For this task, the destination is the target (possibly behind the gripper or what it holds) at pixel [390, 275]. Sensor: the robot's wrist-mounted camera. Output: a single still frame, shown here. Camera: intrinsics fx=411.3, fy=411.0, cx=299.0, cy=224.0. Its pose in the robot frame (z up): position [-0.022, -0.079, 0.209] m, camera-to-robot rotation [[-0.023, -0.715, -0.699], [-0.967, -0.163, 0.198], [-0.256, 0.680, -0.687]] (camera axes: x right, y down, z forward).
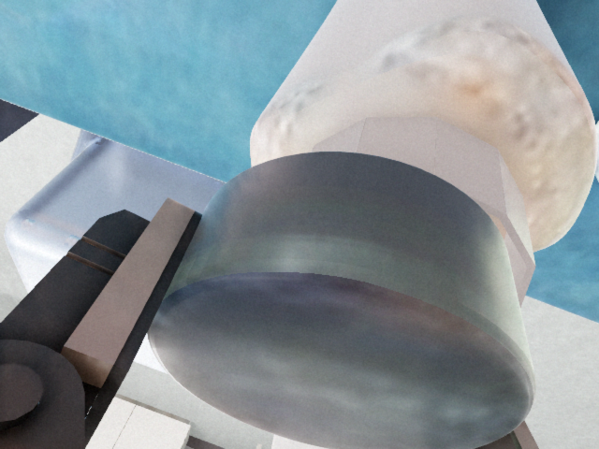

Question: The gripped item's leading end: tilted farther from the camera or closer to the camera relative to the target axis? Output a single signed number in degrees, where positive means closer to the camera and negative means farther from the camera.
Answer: 1
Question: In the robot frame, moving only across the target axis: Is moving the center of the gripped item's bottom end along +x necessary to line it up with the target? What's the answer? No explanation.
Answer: no
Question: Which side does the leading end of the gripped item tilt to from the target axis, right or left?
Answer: left
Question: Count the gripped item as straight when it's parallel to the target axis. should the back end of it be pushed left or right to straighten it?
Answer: left
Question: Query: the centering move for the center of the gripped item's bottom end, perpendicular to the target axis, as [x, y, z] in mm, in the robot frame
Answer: [-5.0, -9.5, 0.0]
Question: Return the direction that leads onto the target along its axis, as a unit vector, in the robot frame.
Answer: [0.00, 0.00, -1.00]
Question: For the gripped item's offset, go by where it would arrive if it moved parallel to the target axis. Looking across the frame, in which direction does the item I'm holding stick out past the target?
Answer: To the left.
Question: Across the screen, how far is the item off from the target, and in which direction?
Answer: 9.6 mm to the left
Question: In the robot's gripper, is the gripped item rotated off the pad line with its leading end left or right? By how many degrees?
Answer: 0°
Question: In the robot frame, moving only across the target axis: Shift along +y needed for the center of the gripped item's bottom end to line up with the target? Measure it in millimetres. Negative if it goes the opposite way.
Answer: -9.5
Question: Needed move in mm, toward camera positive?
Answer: -4.8 mm
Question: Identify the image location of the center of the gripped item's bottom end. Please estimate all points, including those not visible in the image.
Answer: (343, 274)
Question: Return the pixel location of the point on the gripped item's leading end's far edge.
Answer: (334, 346)
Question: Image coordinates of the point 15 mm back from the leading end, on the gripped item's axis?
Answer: (333, 340)
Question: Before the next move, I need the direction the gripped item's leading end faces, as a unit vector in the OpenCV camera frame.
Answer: [0.19, -0.71, 0.68]
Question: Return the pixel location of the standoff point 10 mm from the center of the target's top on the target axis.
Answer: (385, 314)
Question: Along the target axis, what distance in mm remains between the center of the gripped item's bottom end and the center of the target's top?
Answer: 6.0 mm
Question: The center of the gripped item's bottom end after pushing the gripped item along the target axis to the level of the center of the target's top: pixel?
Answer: (348, 253)
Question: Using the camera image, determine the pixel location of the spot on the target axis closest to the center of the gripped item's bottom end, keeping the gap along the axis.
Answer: (387, 298)
